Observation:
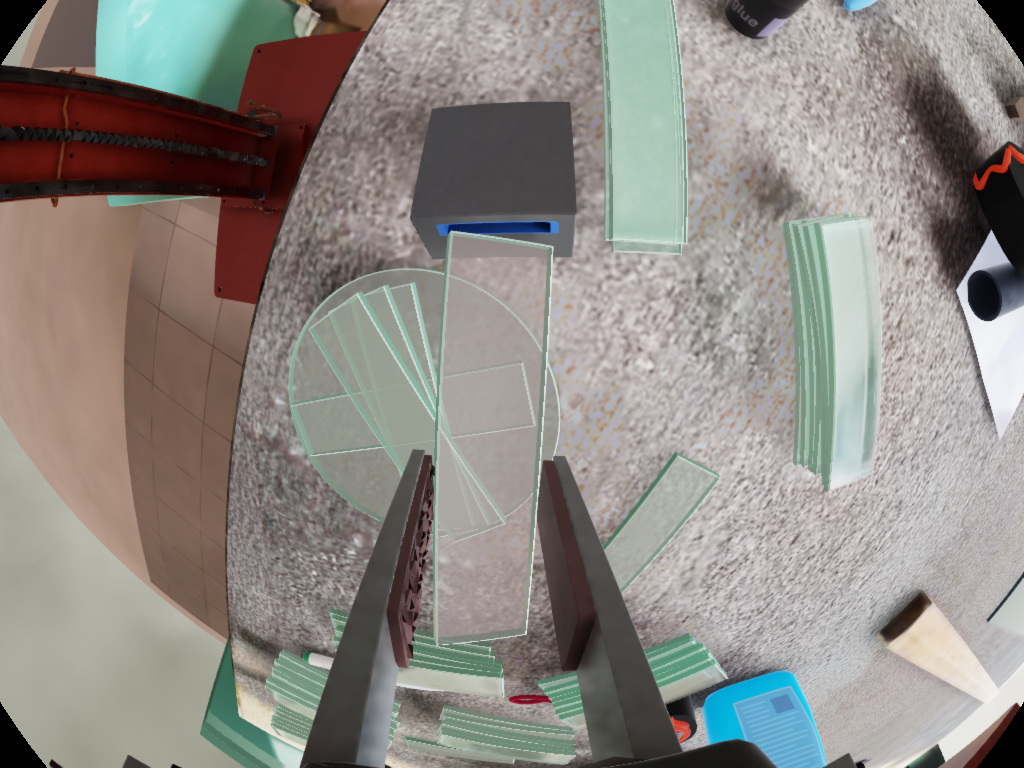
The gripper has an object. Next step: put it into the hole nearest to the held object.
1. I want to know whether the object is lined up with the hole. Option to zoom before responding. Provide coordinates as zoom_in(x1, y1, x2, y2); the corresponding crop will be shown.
zoom_in(230, 150, 770, 690)
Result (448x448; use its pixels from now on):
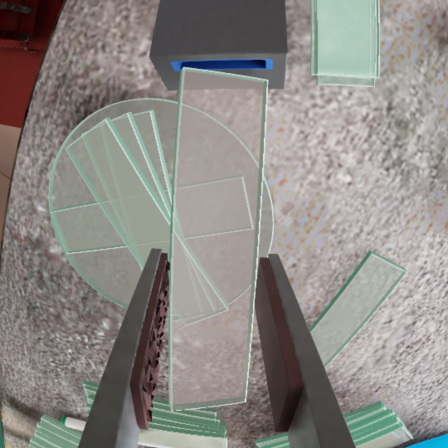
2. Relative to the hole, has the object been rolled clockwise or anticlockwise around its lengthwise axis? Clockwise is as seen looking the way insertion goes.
clockwise
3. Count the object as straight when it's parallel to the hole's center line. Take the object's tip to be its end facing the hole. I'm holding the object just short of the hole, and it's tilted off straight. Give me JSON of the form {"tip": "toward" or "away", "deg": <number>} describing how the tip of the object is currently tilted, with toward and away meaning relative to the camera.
{"tip": "toward", "deg": 14}
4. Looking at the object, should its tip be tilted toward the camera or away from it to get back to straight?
away
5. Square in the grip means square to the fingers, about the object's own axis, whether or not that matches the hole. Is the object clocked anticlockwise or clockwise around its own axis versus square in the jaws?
clockwise
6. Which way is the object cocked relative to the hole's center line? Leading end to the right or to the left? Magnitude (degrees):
right, 1 degree
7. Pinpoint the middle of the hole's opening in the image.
x=221, y=64
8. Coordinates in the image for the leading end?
x=225, y=74
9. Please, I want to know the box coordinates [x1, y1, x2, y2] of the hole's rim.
[176, 59, 265, 70]
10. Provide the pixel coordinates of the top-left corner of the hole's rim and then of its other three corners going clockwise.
x=176, y=62, x=265, y=59, x=265, y=68, x=180, y=70
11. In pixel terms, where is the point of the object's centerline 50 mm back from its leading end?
x=216, y=224
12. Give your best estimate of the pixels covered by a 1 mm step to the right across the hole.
2.9
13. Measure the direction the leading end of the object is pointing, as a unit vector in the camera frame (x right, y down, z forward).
[0.06, -1.00, -0.04]
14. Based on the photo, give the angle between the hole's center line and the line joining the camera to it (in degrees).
57 degrees
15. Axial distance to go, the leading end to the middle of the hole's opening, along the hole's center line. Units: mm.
5 mm
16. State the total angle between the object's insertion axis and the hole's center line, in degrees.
14 degrees
